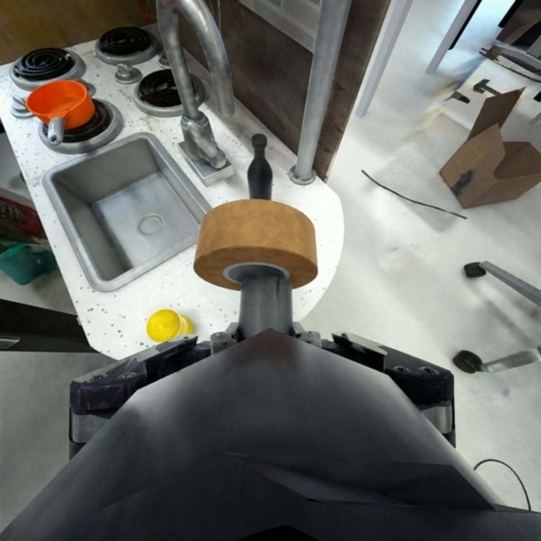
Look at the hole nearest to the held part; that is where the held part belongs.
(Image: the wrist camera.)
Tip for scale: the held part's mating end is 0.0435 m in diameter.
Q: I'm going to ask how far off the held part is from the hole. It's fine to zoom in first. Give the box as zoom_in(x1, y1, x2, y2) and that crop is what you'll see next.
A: zoom_in(180, 220, 310, 350)
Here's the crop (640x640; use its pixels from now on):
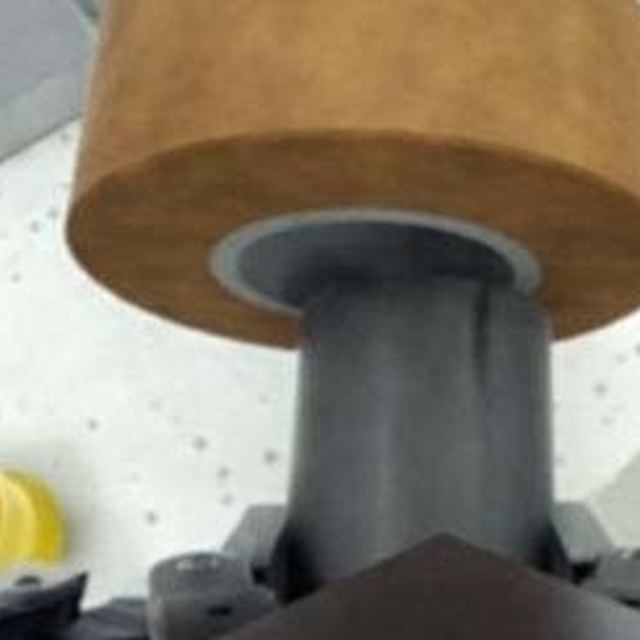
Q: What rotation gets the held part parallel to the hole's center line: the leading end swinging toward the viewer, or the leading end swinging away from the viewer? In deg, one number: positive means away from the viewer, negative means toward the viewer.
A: 0
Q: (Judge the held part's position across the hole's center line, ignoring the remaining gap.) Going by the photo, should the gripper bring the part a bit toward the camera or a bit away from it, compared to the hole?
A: A bit toward the camera, 16.1 mm.
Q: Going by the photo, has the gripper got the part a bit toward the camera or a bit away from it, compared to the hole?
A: A bit away from the camera, 16.1 mm.
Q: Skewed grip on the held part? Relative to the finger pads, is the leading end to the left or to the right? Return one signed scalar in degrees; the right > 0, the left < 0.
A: 2
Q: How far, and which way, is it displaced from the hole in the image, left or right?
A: 8.6 mm right
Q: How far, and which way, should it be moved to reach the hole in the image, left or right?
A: 8.6 mm left
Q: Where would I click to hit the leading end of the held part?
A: [426, 318]
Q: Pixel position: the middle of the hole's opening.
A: [376, 276]
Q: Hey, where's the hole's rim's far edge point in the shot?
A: [377, 320]
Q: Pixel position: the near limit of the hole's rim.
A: [374, 220]
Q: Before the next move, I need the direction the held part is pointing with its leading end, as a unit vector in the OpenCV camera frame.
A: [0.01, -0.92, 0.38]
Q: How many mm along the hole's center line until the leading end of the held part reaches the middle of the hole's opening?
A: 1.5 mm
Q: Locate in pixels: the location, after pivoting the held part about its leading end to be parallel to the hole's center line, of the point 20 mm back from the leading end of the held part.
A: [423, 432]
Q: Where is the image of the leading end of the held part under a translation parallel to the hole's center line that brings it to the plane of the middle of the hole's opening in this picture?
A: [426, 310]
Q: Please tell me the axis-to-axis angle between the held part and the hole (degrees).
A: 0°
